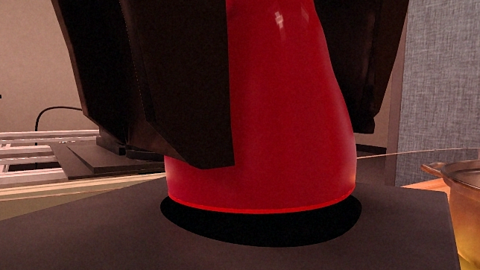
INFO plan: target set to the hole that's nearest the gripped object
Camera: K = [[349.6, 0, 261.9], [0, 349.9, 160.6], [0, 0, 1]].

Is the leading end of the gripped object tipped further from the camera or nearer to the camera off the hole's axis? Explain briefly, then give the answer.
Leading end at (264, 187)
30 mm back along its center line: (257, 44)
If it were straight, that would be at (266, 42)
The difference has a component of 1.3 px further from the camera
At about 0.83 px/mm, that's 1.3 / 0.83 = 1.6 mm
Its rear end leans asin(1.6 / 30) = 3° that way, so its leading end points nearer to the camera
=> Nearer
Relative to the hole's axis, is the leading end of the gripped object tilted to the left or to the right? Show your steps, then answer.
Leading end at (264, 187)
30 mm back along its center line: (257, 44)
If it were straight, that would be at (266, 42)
The difference has a component of 8.3 px to the left
At about 4.91 px/mm, that's 8.3 / 4.91 = 1.7 mm
Its rear end leans asin(1.7 / 30) = 3° that way, so its leading end points to the right
=> Right
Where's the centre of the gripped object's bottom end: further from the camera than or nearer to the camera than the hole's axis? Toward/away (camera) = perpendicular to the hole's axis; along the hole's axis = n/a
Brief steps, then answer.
Leading end at (264, 187), hole at (263, 203)
Gap along the axis ≈ 2.7 mm
Pushed straight in, it lands at (264, 199)
Its miss has a component of 4.0 px further from the camera
Scale that way ≈ 1.31 px/mm
Offset = 4.0 / 1.31 = 3.1 mm
=> Further
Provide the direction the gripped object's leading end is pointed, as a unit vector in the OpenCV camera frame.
[0.04, 0.99, 0.11]
